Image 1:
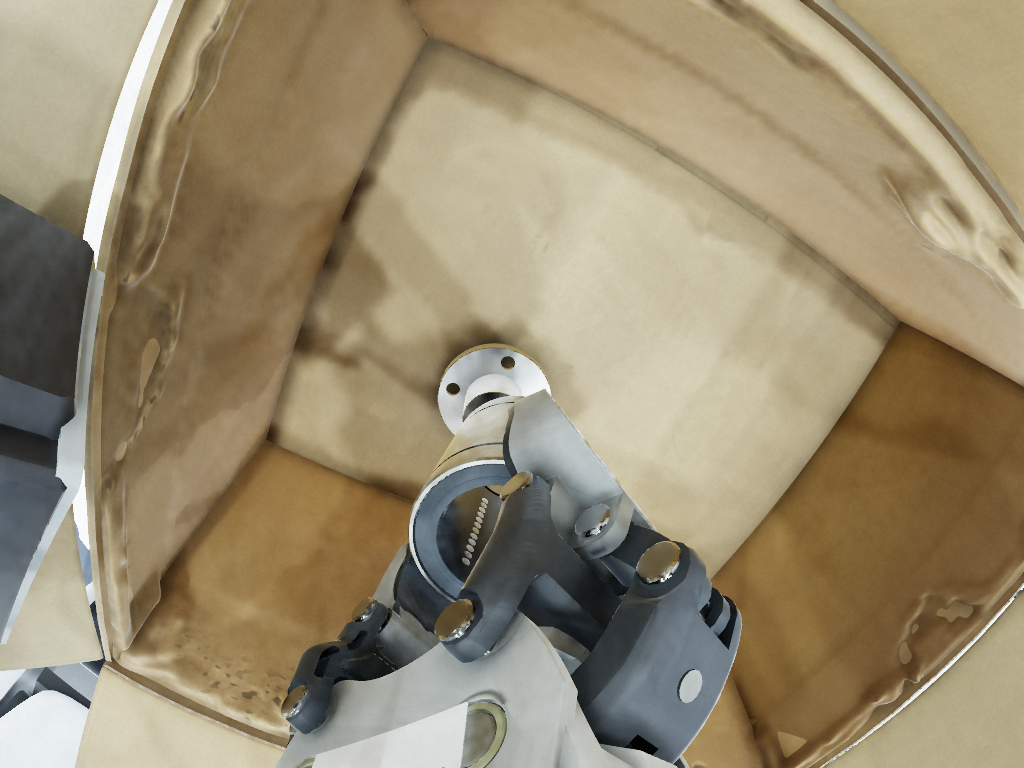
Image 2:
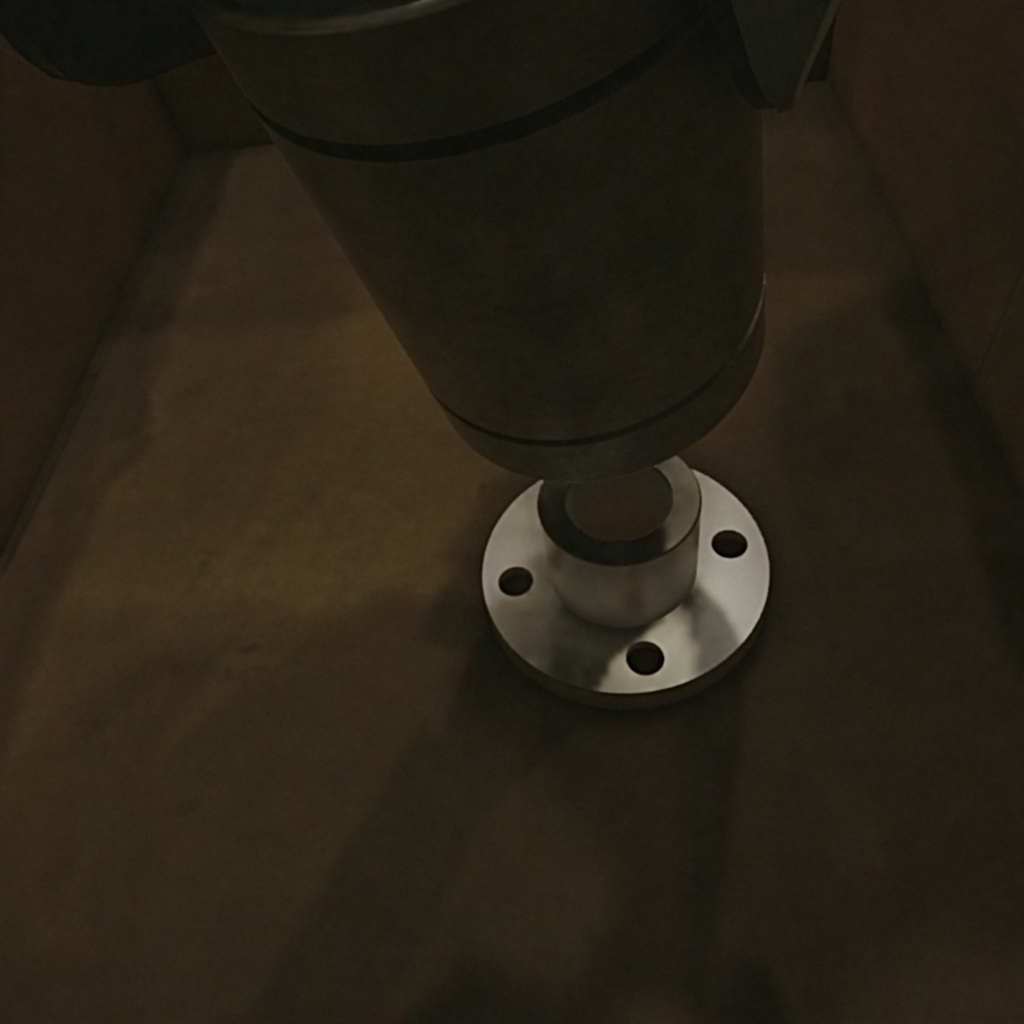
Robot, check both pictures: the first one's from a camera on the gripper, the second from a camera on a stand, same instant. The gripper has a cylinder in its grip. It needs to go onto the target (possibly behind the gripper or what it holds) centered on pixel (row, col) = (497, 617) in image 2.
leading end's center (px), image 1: (516, 457)
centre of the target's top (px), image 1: (494, 420)
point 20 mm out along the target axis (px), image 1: (493, 443)
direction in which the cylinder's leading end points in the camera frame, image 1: [0.08, -0.21, 0.98]
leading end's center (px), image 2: (592, 338)
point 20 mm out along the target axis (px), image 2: (613, 417)
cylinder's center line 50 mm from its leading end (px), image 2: (502, 40)
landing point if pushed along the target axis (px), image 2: (601, 458)
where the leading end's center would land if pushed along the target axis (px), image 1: (515, 424)

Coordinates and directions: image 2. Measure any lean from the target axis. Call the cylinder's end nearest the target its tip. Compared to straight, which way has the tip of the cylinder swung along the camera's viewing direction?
Away from the camera

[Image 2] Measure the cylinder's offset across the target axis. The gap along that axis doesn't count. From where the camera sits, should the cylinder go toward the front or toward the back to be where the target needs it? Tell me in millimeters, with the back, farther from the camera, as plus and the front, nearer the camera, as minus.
-9 mm

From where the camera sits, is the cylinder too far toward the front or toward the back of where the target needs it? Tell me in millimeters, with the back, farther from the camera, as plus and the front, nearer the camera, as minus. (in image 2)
+9 mm

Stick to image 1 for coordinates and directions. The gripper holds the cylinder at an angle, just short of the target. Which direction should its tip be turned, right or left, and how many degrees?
Left, 5.9 degrees
